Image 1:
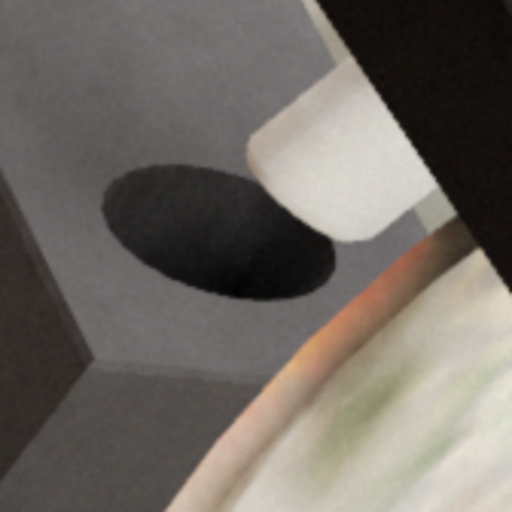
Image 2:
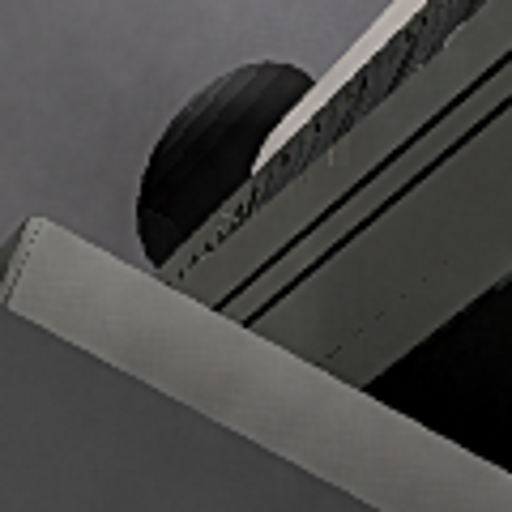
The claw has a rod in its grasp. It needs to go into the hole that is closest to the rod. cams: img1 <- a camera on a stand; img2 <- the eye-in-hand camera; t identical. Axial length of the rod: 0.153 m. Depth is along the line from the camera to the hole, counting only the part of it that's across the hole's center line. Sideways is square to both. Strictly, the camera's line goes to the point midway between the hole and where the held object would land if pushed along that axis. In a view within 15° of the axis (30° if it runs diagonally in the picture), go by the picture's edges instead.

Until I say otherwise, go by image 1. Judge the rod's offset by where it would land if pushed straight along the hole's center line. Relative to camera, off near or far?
Near
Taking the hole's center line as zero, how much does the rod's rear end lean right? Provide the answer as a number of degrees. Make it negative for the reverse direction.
13
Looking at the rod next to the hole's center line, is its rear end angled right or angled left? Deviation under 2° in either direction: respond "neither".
right
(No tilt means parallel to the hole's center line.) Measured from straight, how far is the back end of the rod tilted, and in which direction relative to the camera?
15°, away from the camera
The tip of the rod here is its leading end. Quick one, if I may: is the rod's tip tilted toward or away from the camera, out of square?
Toward
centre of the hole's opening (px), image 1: x=220, y=232
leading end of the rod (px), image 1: x=301, y=195
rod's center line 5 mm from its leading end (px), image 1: x=368, y=142
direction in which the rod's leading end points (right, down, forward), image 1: [-0.75, 0.58, 0.33]
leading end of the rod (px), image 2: x=300, y=175
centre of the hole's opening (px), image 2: x=235, y=171
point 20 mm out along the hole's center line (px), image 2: x=325, y=75
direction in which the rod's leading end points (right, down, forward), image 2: [-0.51, 0.62, 0.60]
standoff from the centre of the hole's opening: 6.6 mm
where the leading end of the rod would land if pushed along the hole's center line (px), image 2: x=271, y=204
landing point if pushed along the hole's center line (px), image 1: x=241, y=273
